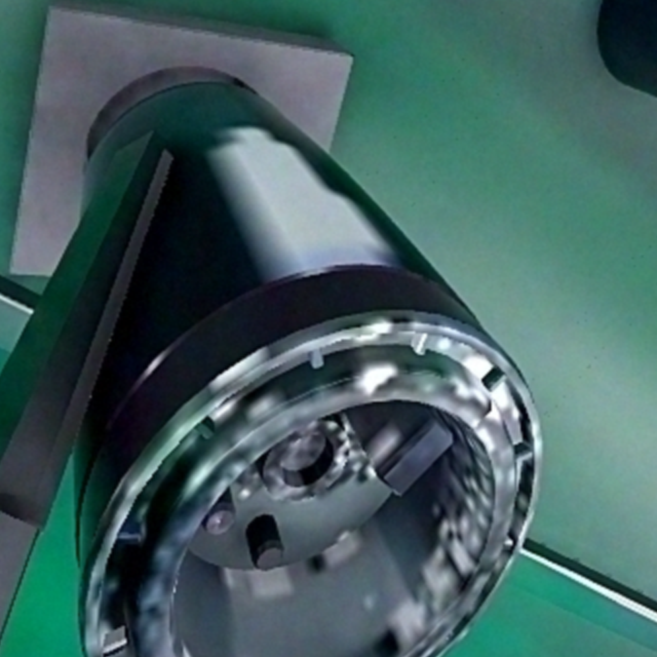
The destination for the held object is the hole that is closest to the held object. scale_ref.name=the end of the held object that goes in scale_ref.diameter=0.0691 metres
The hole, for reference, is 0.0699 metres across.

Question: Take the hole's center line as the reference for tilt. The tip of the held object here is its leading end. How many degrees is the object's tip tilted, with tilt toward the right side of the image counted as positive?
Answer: -6°
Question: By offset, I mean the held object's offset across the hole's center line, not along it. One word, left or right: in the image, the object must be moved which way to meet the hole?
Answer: left
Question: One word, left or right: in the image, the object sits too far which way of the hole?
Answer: right
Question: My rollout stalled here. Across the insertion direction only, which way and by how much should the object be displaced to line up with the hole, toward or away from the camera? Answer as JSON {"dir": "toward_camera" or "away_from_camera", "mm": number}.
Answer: {"dir": "away_from_camera", "mm": 3.4}
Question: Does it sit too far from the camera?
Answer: No.
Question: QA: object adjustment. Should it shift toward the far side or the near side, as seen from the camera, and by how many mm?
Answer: Far side, 3.4 mm
